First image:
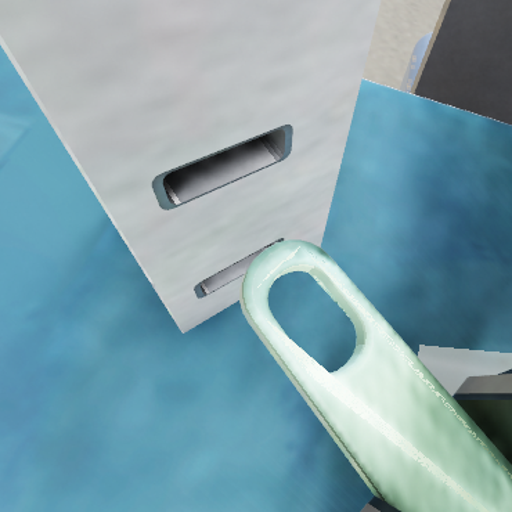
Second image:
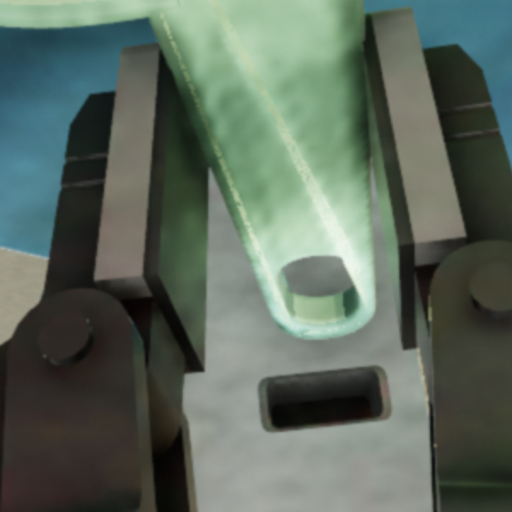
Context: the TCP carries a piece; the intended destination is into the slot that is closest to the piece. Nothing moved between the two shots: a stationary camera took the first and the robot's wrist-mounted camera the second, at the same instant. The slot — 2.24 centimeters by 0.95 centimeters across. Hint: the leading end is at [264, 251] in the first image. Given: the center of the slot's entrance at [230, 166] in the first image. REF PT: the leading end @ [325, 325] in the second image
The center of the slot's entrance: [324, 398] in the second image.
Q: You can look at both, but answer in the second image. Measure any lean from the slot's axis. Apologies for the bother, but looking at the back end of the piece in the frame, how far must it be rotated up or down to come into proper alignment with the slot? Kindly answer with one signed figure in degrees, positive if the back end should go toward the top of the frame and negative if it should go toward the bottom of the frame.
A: -13°
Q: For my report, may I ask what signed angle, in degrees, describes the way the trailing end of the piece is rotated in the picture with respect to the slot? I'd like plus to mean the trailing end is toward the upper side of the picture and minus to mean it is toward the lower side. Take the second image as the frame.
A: +13°
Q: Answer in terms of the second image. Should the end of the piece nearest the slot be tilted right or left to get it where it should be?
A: left
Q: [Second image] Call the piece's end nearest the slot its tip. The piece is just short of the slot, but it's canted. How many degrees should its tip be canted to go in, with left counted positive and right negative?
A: +6°
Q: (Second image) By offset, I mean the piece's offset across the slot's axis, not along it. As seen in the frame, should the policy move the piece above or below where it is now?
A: Below
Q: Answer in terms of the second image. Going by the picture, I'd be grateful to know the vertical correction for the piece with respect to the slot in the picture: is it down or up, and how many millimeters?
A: Down, 10.8 mm
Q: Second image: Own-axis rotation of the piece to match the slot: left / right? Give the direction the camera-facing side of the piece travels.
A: Right
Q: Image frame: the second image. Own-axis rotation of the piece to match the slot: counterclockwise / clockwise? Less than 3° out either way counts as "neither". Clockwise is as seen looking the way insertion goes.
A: neither
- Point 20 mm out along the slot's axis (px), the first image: [292, 251]
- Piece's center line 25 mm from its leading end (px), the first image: [343, 356]
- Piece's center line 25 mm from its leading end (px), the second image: [312, 248]
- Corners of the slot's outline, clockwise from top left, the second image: [265, 380], [377, 368], [384, 416], [269, 429]
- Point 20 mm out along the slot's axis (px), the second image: [327, 373]
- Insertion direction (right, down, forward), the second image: [0.02, 0.42, 0.91]
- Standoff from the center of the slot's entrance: 13.3 mm
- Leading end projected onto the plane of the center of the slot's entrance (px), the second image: [323, 344]
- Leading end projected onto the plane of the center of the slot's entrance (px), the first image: [227, 200]
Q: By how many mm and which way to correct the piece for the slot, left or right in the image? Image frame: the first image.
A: 3.9 mm right
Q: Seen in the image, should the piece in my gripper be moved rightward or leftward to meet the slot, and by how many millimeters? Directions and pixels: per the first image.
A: Rightward, 3.9 mm
